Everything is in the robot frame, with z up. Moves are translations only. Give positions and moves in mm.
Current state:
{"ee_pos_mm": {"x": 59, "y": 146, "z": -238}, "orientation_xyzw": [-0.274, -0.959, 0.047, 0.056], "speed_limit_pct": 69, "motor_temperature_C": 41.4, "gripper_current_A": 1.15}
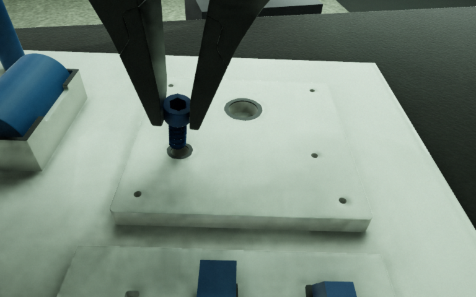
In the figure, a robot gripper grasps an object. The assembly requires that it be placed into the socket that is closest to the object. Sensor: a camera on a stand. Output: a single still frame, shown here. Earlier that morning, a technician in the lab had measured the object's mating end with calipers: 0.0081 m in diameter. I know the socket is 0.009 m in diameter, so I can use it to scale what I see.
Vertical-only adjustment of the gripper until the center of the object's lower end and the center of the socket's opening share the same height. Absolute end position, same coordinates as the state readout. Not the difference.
{"x": 59, "y": 146, "z": -243}

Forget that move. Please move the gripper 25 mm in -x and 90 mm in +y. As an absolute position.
{"x": 34, "y": 236, "z": -238}

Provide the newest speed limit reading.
69%
